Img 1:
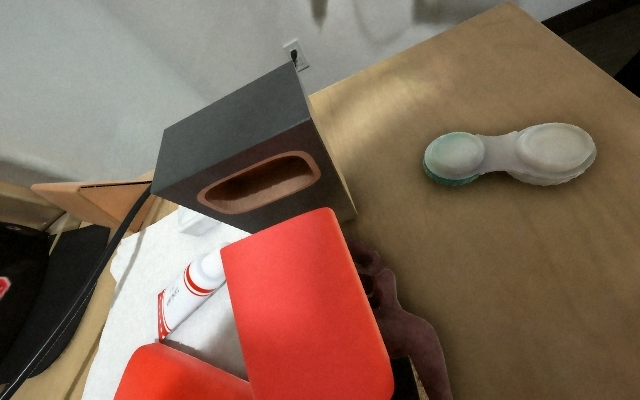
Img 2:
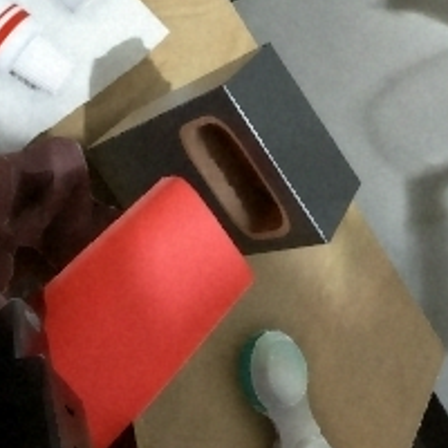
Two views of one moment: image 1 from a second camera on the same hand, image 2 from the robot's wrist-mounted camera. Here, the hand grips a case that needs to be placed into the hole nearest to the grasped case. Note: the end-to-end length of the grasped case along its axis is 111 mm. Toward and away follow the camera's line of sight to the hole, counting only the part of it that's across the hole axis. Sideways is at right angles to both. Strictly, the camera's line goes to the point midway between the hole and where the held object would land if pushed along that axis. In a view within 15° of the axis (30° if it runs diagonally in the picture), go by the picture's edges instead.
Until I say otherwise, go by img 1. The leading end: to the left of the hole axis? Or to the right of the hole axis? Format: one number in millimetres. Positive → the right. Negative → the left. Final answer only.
4

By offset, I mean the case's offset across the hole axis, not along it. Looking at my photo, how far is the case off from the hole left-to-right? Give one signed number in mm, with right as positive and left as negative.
+4 mm

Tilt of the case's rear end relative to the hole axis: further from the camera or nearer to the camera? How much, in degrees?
further, 13 deg

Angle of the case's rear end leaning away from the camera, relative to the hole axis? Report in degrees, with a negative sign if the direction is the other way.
13

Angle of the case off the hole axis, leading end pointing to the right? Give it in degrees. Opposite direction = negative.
-9

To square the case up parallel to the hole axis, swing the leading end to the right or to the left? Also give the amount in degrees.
right, 9 deg
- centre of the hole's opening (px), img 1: (261, 187)
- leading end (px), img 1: (278, 230)
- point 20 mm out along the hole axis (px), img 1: (266, 233)
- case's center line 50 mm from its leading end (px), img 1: (327, 390)
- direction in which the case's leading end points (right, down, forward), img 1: [-0.34, -0.91, 0.24]
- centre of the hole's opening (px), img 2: (233, 179)
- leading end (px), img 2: (207, 228)
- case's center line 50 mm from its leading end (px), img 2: (83, 357)
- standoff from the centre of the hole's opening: 20 mm
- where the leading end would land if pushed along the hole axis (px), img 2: (237, 190)
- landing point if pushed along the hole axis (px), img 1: (271, 184)
